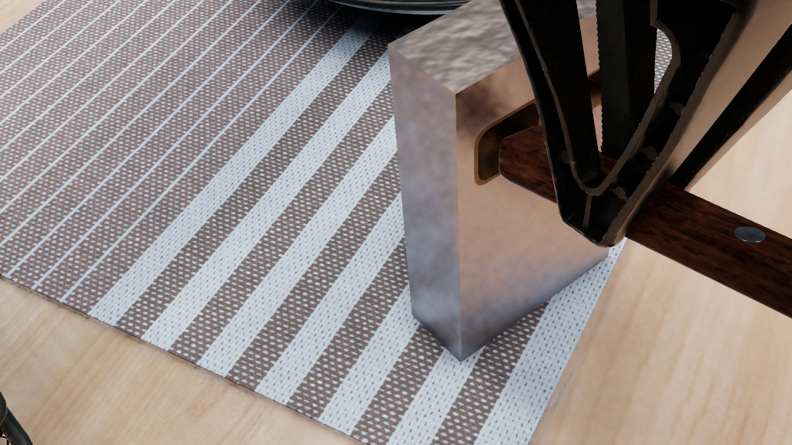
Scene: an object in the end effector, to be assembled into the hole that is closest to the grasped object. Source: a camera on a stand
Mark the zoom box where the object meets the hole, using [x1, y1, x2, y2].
[400, 10, 730, 340]
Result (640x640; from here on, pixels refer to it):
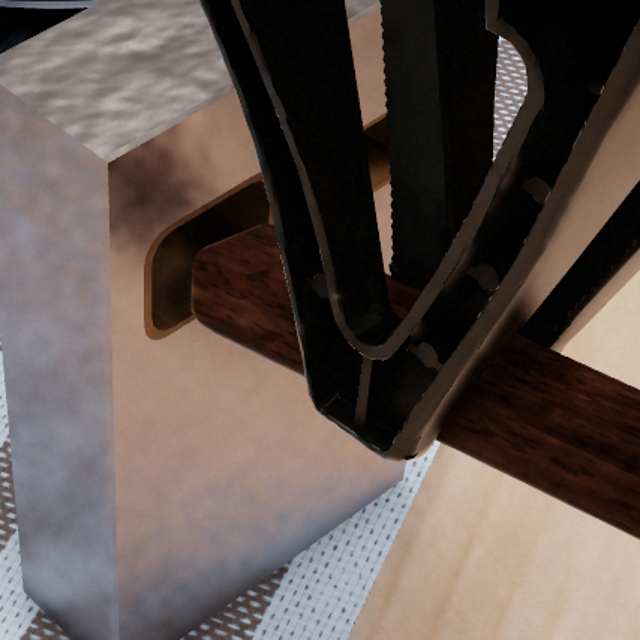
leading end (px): (226, 269)
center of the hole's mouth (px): (211, 256)
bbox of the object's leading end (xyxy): [185, 221, 267, 316]
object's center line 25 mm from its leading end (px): (380, 341)
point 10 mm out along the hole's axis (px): (265, 296)
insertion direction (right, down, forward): [-0.61, -0.55, 0.56]
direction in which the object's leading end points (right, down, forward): [-0.62, -0.39, 0.68]
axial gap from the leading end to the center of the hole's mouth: 5 mm
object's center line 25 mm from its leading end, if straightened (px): (373, 377)
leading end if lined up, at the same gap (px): (237, 276)
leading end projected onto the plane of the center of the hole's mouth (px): (199, 249)
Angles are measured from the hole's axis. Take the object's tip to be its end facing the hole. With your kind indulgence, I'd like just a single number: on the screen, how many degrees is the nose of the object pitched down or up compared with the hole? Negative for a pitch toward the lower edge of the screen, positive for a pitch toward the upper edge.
-9°
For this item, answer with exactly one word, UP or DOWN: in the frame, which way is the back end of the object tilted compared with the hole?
UP
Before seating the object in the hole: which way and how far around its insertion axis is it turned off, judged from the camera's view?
clockwise 12°
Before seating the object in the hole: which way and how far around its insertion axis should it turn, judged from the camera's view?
counterclockwise 12°
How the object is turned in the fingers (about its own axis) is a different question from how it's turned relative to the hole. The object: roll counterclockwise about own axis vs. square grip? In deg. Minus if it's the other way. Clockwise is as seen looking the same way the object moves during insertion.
0
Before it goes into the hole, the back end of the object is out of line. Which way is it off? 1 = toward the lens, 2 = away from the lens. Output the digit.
1
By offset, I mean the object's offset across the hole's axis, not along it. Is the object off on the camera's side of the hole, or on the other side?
the camera's side
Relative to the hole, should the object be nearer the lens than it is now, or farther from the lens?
Farther
